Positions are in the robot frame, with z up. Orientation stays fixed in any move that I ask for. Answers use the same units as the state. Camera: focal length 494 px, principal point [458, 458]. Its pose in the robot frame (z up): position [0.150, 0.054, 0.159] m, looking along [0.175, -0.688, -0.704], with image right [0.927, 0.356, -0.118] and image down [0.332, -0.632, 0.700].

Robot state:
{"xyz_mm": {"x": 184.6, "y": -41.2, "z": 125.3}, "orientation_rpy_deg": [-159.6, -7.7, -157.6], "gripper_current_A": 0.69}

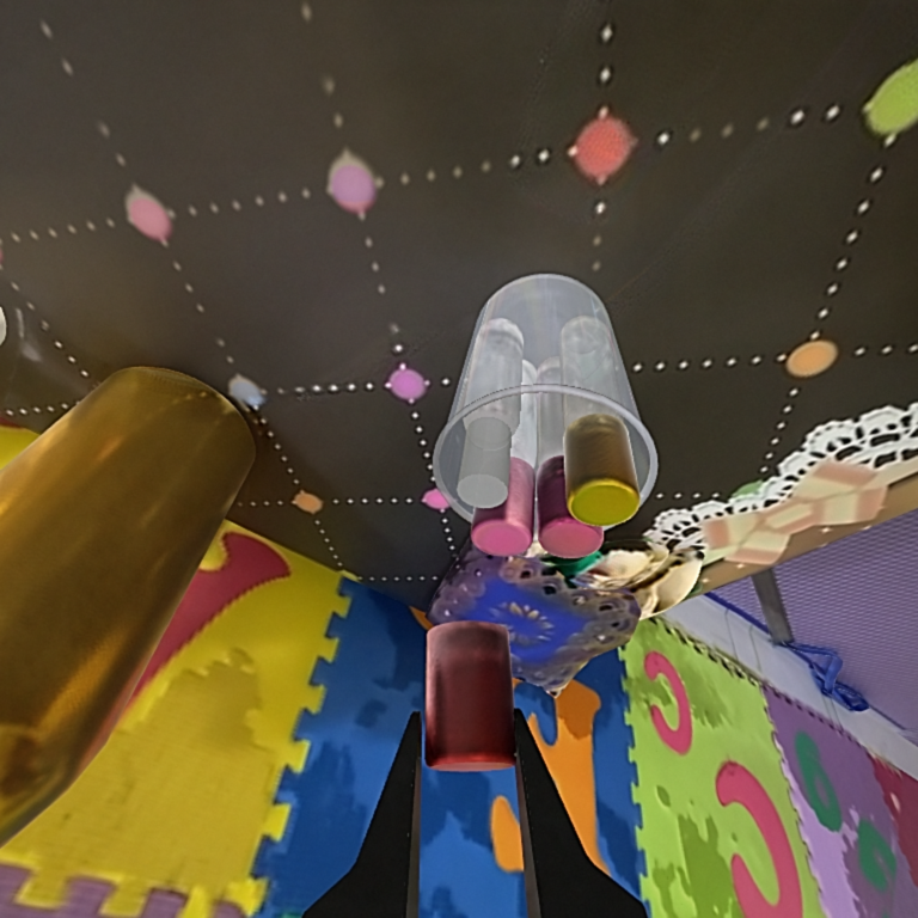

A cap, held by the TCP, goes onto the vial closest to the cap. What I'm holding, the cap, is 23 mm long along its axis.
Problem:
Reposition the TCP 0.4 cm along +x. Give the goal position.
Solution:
{"x": 188.6, "y": -41.2, "z": 125.3}
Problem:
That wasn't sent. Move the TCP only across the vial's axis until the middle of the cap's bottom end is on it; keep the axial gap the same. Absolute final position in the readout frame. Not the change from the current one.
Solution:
{"x": 182.1, "y": -35.0, "z": 125.3}
